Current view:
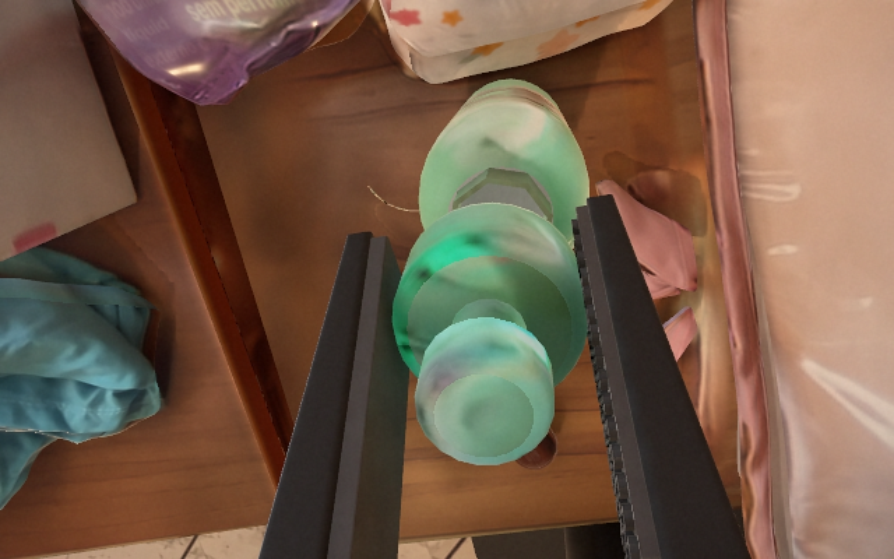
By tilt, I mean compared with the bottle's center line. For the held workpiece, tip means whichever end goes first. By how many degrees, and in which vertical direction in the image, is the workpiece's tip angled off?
5° up
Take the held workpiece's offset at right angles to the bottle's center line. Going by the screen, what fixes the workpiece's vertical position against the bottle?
Bring it lower
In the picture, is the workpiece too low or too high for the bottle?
It's too high in the picture.
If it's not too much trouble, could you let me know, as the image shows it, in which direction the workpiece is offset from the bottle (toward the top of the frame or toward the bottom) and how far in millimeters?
Toward the top of the frame, 3.3 mm
